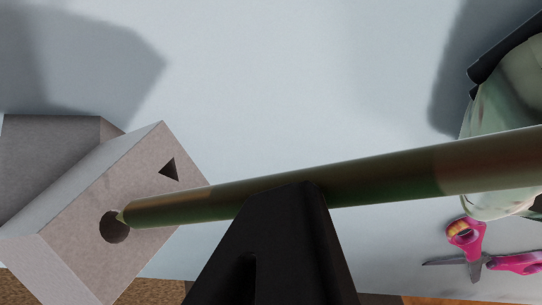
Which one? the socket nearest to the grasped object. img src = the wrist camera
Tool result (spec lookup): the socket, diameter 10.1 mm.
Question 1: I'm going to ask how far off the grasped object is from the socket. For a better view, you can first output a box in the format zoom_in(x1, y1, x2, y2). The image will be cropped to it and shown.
zoom_in(70, 160, 170, 260)
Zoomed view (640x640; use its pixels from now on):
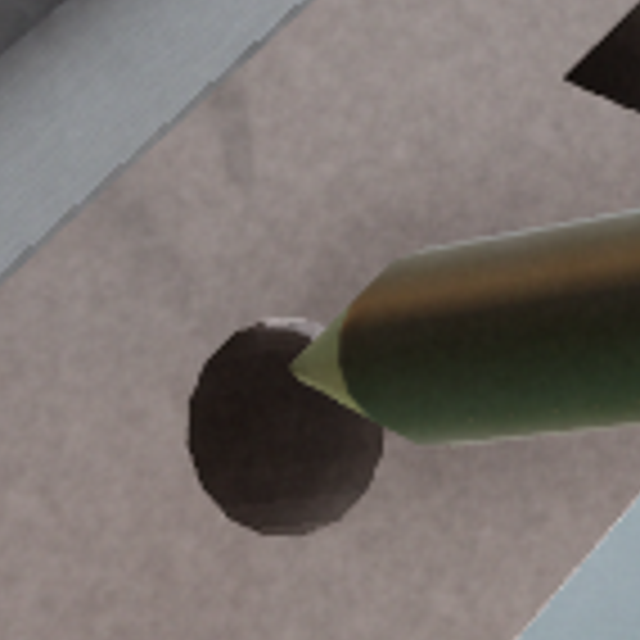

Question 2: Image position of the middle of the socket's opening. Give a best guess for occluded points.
(288, 426)

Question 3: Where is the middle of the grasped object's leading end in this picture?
(298, 367)

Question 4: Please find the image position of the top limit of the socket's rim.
(273, 317)

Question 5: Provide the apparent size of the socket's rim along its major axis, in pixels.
221

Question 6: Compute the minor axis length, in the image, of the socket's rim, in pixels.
196

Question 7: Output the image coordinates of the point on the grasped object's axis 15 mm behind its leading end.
(476, 341)

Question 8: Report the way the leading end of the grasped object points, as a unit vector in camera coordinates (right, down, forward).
[-0.72, 0.16, 0.68]

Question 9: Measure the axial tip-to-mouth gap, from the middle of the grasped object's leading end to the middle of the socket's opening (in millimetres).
3

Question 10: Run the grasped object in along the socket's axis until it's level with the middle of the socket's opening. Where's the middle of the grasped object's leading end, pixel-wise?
(271, 372)

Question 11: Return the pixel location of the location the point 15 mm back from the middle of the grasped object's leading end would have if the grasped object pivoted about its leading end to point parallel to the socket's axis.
(472, 337)

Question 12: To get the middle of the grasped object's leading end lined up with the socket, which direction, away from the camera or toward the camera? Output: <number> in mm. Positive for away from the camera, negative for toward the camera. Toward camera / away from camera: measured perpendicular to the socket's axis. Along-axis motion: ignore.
0
